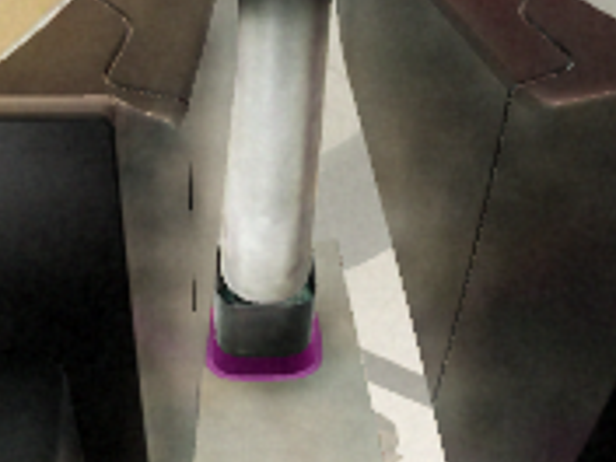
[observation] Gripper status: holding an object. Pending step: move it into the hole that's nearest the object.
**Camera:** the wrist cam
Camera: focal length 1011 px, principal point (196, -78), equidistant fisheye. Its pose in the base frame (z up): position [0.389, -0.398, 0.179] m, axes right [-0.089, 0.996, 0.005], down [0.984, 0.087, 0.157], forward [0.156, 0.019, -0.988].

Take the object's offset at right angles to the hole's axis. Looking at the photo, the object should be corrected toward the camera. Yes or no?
Yes
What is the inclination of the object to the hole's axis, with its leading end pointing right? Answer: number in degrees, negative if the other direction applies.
0
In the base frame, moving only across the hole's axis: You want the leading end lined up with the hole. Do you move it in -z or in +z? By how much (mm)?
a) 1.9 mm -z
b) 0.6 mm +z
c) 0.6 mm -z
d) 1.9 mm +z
d
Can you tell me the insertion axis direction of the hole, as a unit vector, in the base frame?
[0.95, 0.10, -0.29]
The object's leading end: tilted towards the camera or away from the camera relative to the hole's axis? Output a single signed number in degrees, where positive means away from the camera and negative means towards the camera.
6
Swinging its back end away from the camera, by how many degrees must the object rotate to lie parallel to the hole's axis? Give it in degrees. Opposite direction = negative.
6
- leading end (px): (262, 325)
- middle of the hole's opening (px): (262, 338)
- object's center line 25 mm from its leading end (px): (267, 220)
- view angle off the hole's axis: 41°
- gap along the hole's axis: 0.9 mm
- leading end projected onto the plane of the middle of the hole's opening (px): (262, 329)
